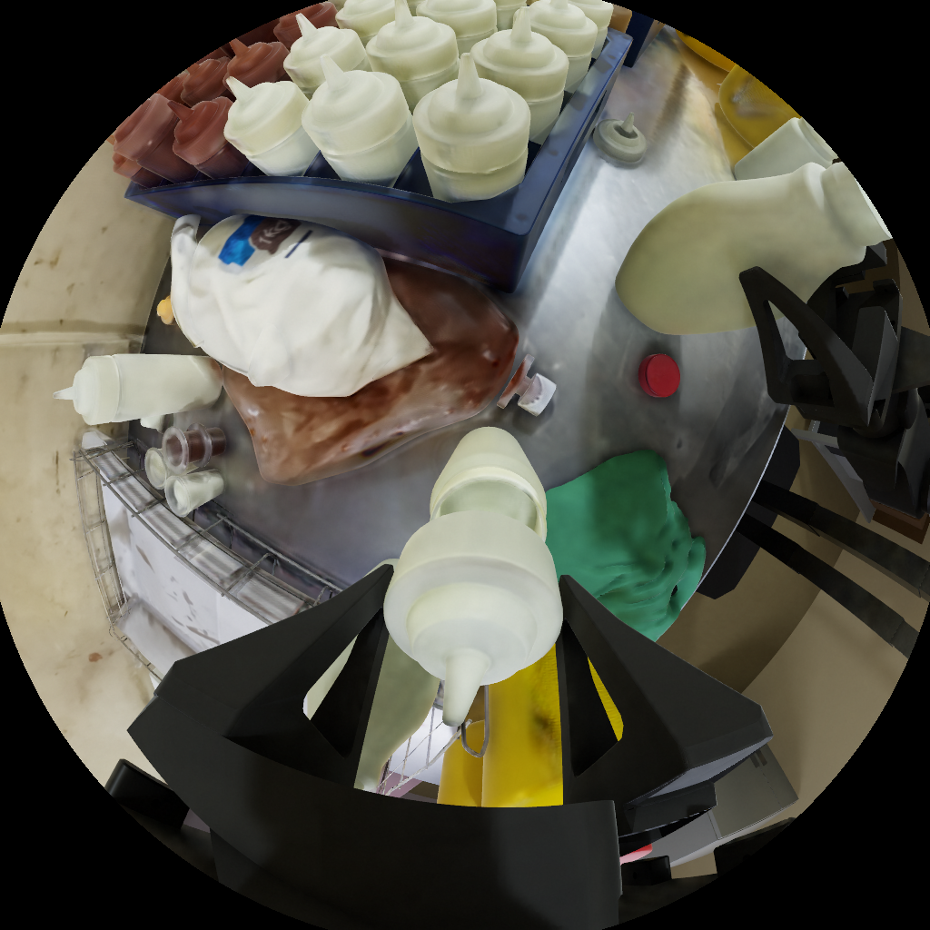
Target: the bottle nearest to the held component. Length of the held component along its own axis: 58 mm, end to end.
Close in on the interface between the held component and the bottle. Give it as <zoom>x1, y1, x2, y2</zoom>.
<zoom>260, 410, 680, 830</zoom>
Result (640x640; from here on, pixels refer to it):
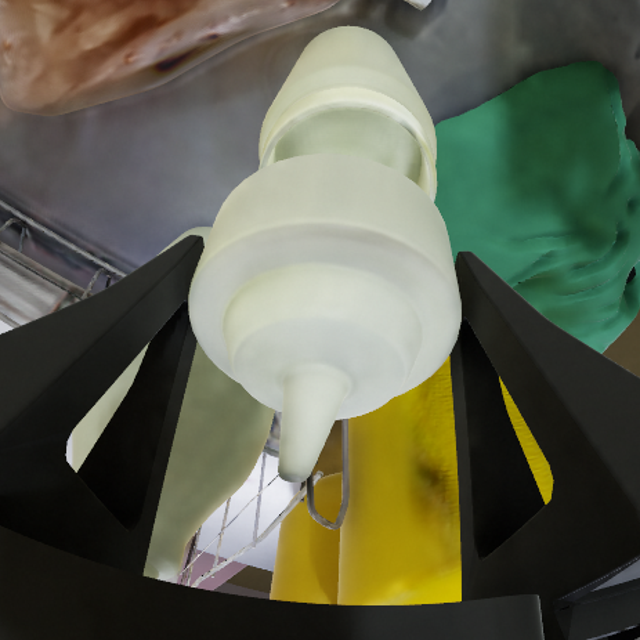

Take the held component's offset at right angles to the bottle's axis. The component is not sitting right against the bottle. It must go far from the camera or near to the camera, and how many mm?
Near to the camera, by 5 mm.

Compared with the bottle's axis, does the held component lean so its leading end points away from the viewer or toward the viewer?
toward

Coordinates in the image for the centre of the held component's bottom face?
[329, 258]

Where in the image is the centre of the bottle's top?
[347, 188]

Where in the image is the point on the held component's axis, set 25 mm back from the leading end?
[322, 338]

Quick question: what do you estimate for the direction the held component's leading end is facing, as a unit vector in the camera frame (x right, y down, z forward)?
[0.08, -0.33, 0.94]

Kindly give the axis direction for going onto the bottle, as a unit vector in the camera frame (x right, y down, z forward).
[0.07, -0.21, 0.97]

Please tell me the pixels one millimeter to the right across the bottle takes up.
3.7

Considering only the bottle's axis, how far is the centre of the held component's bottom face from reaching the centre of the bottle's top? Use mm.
28 mm

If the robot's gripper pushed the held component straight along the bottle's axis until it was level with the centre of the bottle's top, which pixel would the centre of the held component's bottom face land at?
[333, 205]

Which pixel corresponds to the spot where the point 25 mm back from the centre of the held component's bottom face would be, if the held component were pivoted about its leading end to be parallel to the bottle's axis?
[324, 327]
